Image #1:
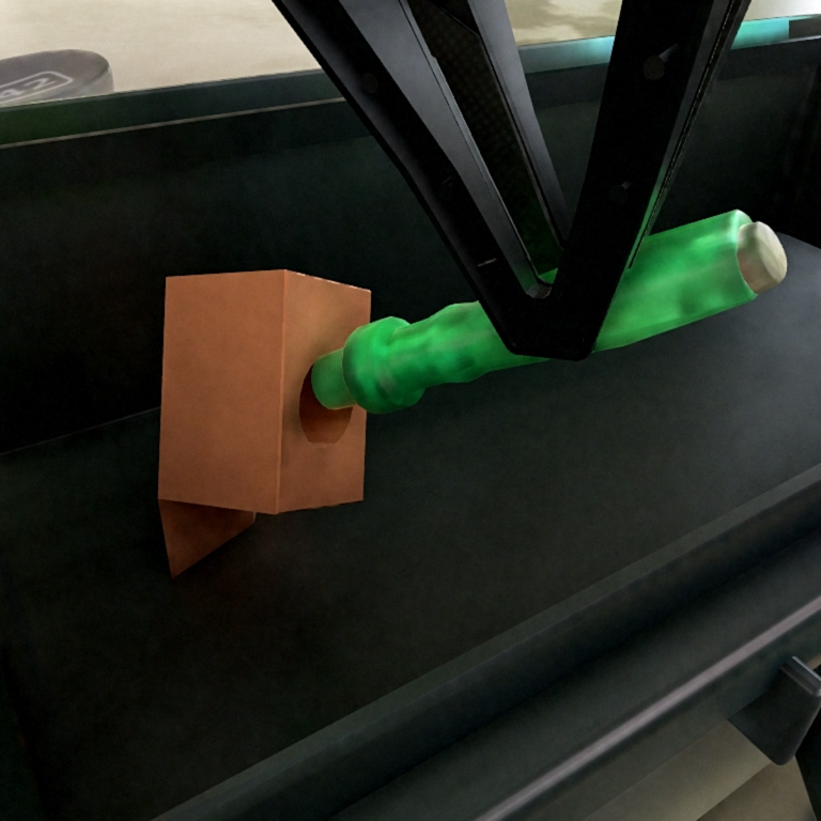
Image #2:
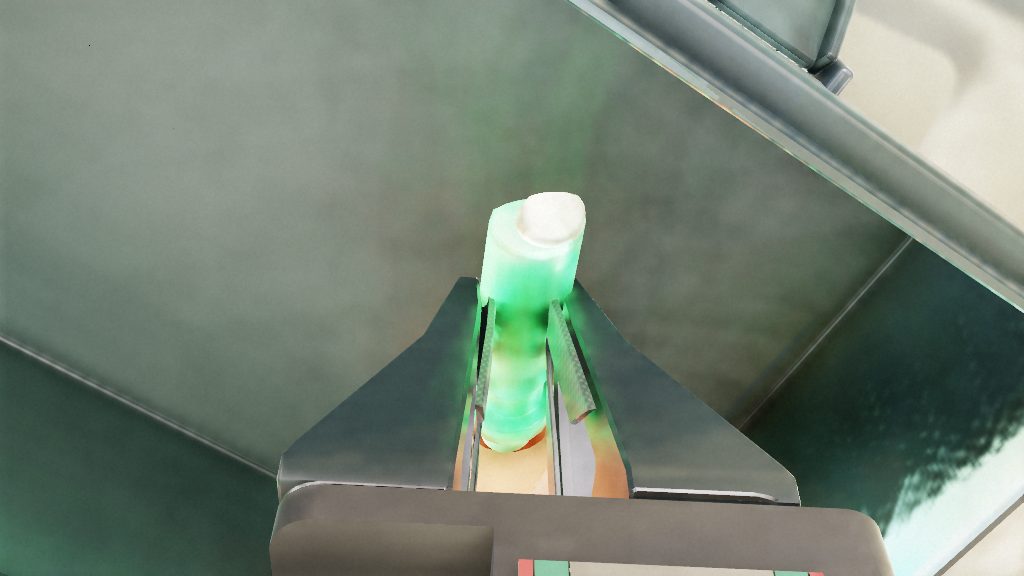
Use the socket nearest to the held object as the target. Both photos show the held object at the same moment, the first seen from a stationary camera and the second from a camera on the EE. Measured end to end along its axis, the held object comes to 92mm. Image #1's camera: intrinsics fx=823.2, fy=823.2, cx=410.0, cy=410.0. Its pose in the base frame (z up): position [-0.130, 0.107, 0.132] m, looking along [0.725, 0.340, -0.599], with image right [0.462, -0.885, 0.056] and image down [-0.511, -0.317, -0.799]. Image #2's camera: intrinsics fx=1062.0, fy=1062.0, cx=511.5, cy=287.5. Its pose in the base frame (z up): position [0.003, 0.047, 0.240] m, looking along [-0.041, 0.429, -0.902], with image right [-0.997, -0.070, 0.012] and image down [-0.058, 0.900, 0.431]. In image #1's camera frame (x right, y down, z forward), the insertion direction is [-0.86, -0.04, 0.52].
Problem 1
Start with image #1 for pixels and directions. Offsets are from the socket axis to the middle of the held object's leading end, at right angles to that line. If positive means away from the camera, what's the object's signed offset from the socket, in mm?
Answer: -1.9 mm

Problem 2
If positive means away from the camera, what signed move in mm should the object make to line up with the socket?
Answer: +1.9 mm

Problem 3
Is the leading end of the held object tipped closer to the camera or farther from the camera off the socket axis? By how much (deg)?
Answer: 8° farther

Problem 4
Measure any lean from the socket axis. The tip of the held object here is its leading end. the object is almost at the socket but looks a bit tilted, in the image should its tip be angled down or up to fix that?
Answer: its tip should be angled up.
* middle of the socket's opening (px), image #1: (327, 401)
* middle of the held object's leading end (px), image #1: (328, 382)
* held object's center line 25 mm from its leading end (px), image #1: (418, 353)
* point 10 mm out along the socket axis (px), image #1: (366, 402)
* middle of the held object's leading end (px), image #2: (506, 430)
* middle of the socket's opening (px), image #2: (508, 419)
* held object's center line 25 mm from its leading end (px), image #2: (513, 386)
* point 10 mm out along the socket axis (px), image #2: (511, 392)
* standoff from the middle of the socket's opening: 0.0015 m
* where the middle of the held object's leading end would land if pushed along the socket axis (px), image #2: (506, 434)
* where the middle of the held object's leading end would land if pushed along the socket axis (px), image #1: (323, 382)

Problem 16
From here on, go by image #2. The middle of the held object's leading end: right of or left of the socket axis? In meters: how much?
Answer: 0.0001 m left

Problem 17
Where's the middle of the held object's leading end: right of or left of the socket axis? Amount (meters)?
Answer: 0.0001 m left
